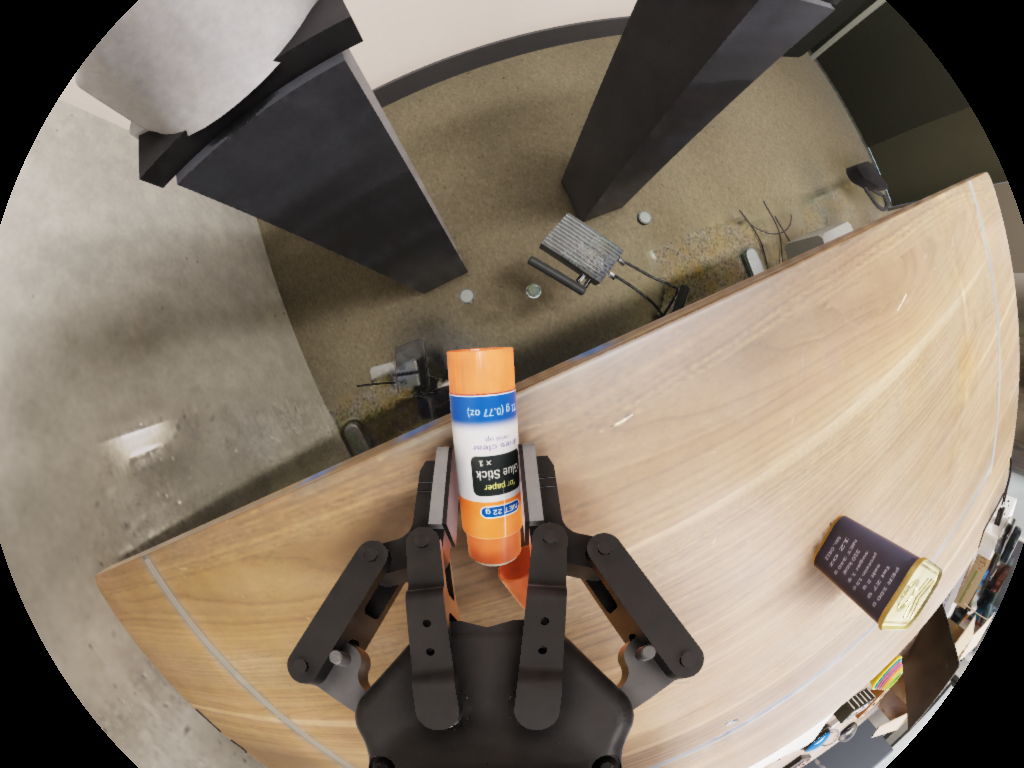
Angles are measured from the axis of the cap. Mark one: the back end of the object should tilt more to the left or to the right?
left
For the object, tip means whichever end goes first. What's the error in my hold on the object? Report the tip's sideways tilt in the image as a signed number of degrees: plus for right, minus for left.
-25°
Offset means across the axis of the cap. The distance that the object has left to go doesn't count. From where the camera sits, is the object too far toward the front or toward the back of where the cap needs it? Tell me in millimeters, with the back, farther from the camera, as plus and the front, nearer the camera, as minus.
-5 mm
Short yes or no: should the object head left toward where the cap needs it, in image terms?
No
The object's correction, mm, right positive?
8 mm
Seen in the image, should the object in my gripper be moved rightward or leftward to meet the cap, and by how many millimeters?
Rightward, 8 mm
